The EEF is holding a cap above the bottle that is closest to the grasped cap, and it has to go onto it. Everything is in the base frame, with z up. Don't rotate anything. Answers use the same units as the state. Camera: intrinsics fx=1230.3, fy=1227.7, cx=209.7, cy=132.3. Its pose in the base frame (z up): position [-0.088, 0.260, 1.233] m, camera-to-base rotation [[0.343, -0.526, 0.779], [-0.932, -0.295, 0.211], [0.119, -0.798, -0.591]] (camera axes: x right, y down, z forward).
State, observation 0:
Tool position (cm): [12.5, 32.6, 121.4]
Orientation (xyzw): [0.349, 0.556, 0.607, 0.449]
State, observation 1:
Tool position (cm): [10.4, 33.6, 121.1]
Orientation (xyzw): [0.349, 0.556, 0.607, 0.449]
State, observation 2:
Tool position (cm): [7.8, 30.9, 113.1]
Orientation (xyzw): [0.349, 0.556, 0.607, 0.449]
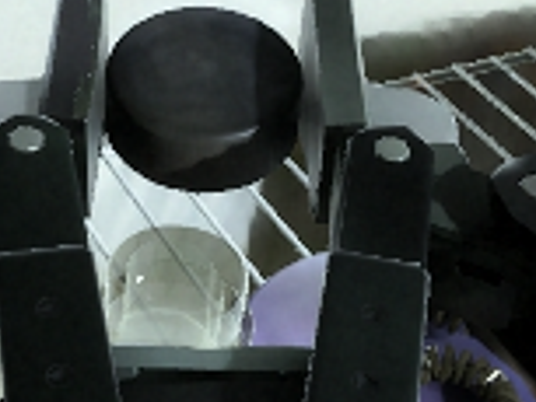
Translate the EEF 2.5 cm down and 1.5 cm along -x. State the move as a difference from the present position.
[-1.5, 0.0, -2.5]
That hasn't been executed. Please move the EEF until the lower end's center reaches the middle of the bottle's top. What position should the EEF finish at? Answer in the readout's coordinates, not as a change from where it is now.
[8.0, 31.0, 109.8]
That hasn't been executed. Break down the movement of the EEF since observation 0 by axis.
[-4.7, -1.7, -8.3]
